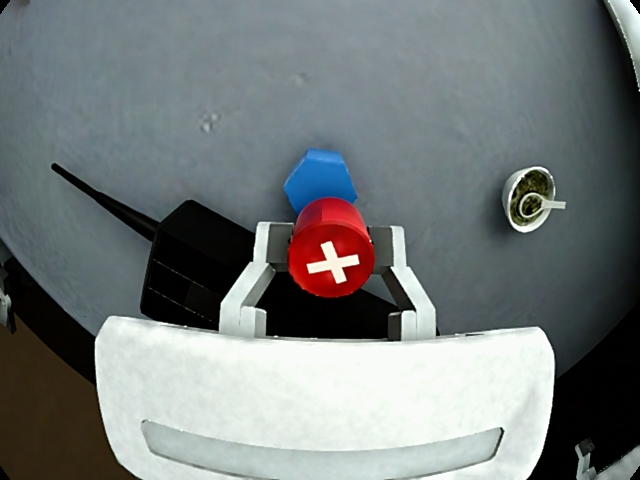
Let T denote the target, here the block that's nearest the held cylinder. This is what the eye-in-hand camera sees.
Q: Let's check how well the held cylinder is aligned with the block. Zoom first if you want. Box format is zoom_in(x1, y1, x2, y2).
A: zoom_in(240, 120, 430, 310)
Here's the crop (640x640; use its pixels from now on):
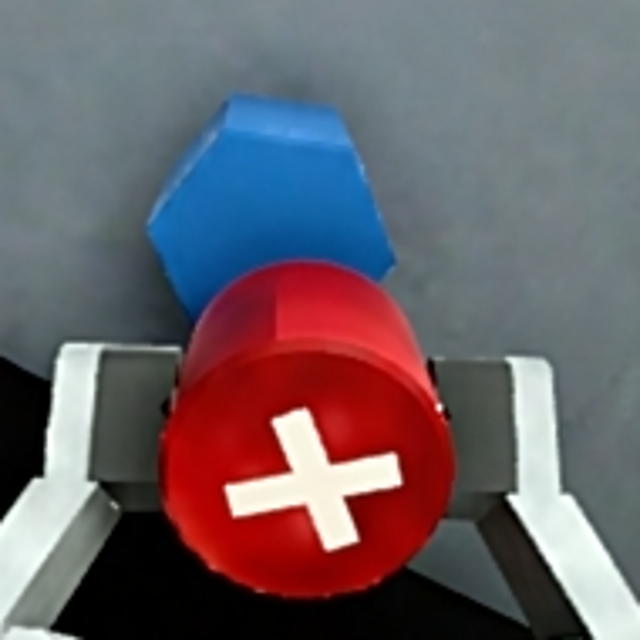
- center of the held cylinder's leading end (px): (302, 371)
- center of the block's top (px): (272, 245)
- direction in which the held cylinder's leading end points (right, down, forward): [0.02, -0.40, 0.91]
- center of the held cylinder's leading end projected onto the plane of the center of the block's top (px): (301, 361)
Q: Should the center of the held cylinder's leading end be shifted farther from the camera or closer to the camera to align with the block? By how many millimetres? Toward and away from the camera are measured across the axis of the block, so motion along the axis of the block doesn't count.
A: 17 mm closer
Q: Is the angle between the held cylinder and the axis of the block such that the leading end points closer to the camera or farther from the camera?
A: farther
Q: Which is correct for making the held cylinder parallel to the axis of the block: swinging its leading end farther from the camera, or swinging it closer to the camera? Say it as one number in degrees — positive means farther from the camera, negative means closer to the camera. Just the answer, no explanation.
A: -4
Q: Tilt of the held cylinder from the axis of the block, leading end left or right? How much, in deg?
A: 1° right
